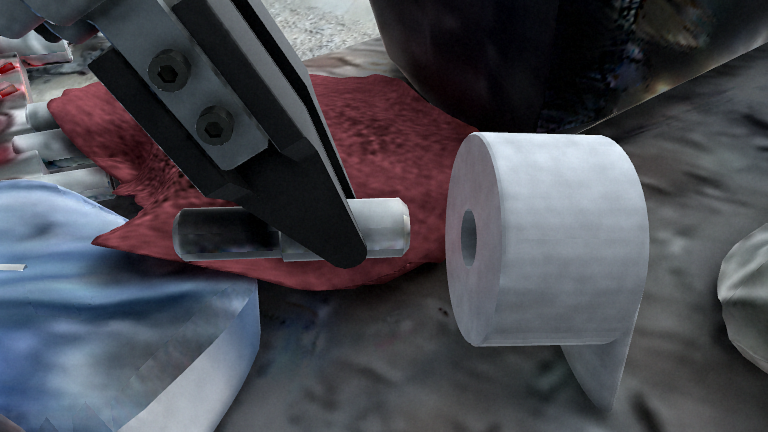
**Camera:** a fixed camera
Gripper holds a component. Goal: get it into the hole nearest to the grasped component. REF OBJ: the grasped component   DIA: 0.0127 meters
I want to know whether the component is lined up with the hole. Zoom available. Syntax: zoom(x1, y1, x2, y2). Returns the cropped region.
zoom(150, 0, 560, 410)
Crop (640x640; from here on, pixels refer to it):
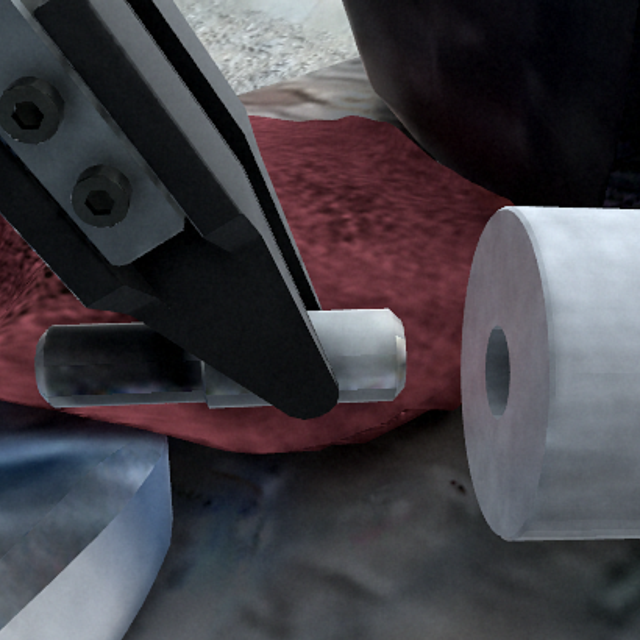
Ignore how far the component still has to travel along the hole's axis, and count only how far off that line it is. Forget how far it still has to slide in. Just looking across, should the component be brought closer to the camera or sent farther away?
farther away
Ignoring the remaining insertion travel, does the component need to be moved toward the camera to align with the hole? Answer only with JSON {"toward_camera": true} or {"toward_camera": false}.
{"toward_camera": false}
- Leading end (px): [401, 354]
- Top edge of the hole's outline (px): [497, 324]
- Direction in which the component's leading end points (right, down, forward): [0.99, -0.03, 0.10]
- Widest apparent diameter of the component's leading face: 92 px
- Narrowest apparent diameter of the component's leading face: 13 px
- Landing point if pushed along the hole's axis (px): [501, 355]
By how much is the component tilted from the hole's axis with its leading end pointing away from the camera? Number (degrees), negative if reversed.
-1
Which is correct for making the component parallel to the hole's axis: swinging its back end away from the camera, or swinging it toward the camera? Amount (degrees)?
1° toward
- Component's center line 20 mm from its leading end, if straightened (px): [258, 353]
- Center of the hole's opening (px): [497, 372]
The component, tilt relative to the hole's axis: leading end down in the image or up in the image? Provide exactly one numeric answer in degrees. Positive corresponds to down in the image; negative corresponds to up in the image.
-2
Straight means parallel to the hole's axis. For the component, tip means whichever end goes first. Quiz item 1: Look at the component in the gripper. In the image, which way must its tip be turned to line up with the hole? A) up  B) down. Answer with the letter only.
B
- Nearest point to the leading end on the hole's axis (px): [398, 371]
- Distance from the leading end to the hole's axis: 3.4 mm
